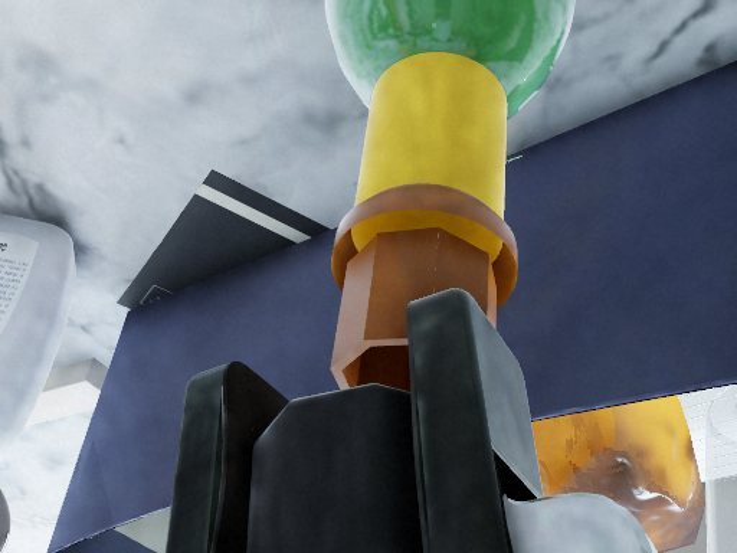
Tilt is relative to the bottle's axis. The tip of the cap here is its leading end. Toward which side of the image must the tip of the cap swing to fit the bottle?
Right
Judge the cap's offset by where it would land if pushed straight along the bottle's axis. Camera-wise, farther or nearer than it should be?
Nearer
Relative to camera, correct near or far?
Far
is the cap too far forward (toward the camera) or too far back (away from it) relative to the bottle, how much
too far forward, 2.8 mm
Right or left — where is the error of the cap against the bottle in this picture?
Left
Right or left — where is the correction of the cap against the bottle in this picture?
Right
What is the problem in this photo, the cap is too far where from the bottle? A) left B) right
A
